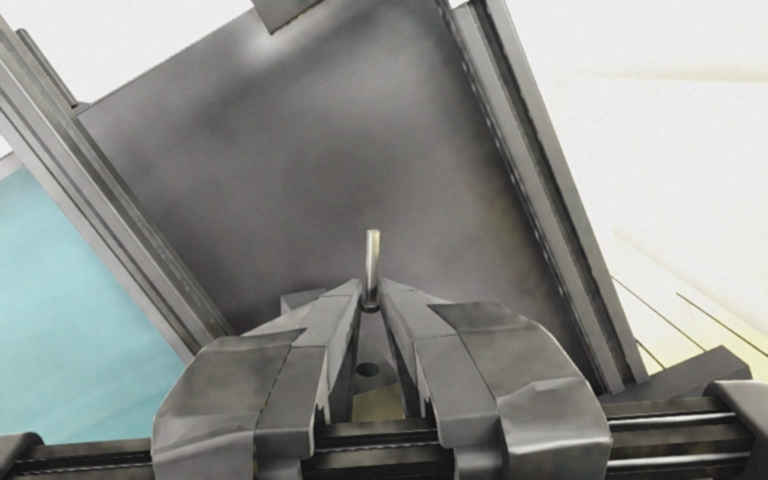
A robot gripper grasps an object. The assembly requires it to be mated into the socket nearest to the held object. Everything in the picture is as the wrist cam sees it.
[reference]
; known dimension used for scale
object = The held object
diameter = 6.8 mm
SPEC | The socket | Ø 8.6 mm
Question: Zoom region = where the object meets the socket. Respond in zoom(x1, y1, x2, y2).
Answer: zoom(260, 180, 480, 400)
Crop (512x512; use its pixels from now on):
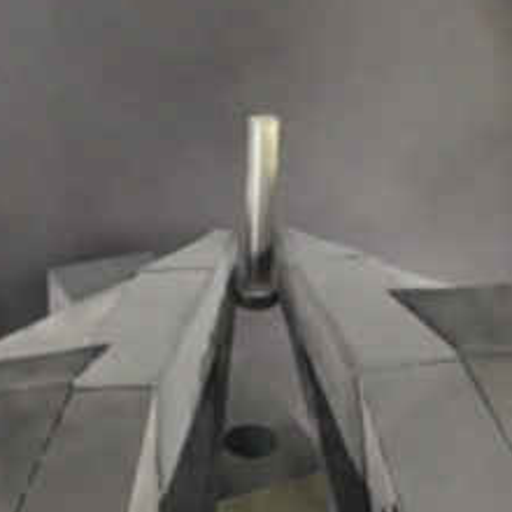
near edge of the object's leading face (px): x=256, y=312
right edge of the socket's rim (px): x=278, y=441
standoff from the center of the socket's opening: 21.2 mm
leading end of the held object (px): x=256, y=301
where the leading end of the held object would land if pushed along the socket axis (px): x=252, y=421
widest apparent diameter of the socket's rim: 56 px
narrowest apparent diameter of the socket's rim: 34 px
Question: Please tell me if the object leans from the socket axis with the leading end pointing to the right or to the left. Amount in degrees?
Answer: 0°
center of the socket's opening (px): x=250, y=440
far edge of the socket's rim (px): x=251, y=424
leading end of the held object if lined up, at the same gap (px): x=254, y=317
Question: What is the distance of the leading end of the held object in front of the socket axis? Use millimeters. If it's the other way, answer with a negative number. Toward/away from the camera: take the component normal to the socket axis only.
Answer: -5.0
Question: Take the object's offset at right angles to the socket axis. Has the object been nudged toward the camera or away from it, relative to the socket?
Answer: Away from it
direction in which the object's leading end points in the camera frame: [-0.03, 0.95, 0.32]
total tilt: 1°
